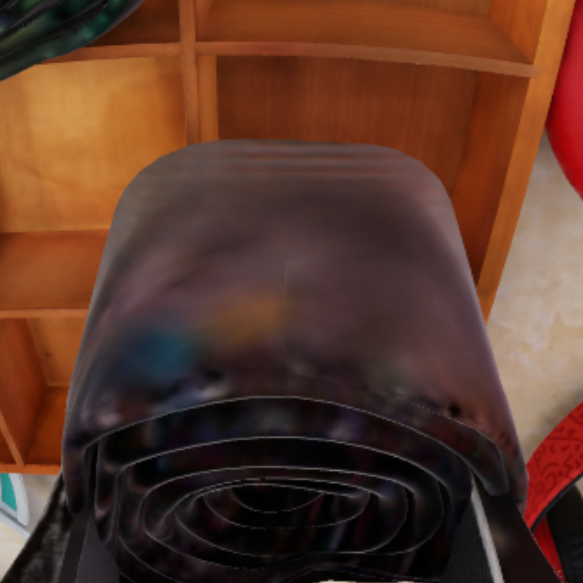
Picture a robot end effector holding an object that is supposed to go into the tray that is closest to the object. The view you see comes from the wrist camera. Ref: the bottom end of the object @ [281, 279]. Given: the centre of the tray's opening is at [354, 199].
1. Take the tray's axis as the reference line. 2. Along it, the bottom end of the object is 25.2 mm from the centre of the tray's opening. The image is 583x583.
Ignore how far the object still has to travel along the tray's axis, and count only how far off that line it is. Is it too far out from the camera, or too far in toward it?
Too far out from the camera, 6 mm.
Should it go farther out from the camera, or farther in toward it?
Farther in toward the camera, 6 mm.
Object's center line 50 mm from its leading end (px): [283, 453]
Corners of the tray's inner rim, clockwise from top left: [196, 54], [531, 77], [468, 316], [208, 309]
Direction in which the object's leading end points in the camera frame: [-0.03, -0.82, 0.57]
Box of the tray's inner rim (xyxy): [196, 54, 531, 316]
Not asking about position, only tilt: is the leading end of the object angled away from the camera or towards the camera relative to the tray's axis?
Towards
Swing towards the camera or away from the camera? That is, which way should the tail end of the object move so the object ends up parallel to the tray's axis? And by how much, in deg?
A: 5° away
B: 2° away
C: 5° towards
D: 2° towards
C
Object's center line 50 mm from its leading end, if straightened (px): [282, 440]
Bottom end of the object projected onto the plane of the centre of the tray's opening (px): [282, 223]
